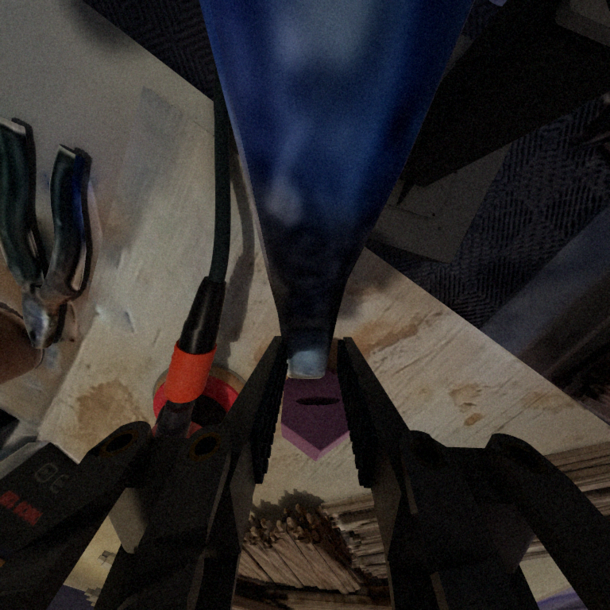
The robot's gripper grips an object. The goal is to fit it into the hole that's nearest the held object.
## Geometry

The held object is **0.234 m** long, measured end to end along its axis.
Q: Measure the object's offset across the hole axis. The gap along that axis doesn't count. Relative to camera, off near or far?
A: Far
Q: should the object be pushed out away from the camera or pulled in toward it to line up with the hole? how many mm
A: pulled in toward the camera, 10.4 mm
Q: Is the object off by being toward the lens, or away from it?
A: Away from the lens, 10.4 mm.
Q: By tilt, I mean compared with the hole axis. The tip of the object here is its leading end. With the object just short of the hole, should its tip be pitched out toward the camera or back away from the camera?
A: Out toward the camera
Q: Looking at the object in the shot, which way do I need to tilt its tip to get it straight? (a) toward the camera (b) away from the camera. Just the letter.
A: a
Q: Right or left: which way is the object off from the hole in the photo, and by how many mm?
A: Left, 11.9 mm
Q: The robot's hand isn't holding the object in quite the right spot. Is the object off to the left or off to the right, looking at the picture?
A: It's off to the left.
